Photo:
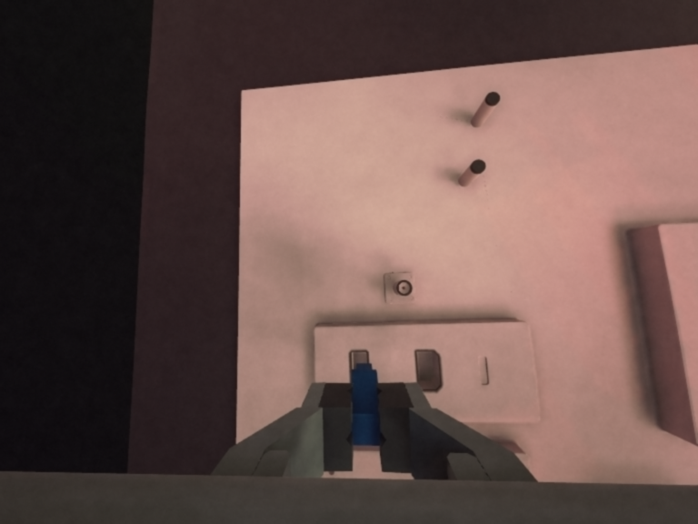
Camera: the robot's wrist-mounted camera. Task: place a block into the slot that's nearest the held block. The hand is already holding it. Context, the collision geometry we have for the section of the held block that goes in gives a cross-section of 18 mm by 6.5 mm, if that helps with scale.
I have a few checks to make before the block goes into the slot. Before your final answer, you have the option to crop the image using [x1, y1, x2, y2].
[270, 270, 450, 450]
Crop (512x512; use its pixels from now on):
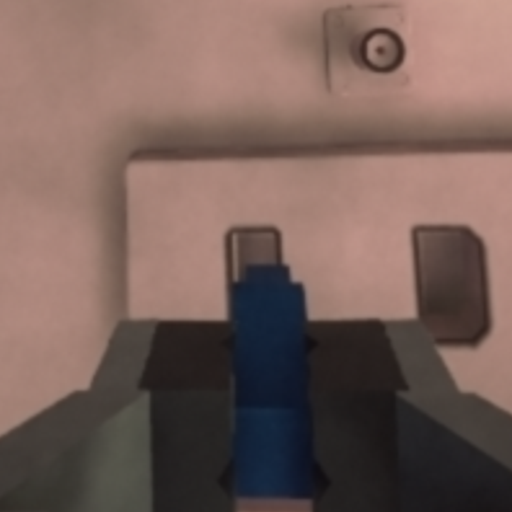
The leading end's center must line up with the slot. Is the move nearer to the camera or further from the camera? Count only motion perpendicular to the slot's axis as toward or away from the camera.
Further
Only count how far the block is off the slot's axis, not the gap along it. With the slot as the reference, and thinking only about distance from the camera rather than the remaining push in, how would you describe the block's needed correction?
Further from the camera
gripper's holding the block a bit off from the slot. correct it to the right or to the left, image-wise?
to the left
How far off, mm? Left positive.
-2.7 mm
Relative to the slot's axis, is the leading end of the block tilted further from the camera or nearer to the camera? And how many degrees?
4° nearer
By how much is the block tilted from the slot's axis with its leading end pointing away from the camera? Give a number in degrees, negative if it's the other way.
-4
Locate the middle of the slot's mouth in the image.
(255, 287)
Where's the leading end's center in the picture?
(270, 325)
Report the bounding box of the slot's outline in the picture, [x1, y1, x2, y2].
[231, 232, 280, 342]
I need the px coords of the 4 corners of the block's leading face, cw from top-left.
(245, 264), (289, 263), (294, 386), (251, 386)
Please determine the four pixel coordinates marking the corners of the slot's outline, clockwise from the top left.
(231, 233), (275, 232), (280, 341), (235, 342)
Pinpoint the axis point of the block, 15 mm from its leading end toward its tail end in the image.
(273, 388)
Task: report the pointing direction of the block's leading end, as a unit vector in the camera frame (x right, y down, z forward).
[0.05, 0.02, 1.00]
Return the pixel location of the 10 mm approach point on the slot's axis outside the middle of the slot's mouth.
(254, 308)
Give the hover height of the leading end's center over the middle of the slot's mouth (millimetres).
30.2
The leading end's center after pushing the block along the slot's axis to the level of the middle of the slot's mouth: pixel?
(271, 256)
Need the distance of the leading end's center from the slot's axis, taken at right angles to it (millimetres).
6.5
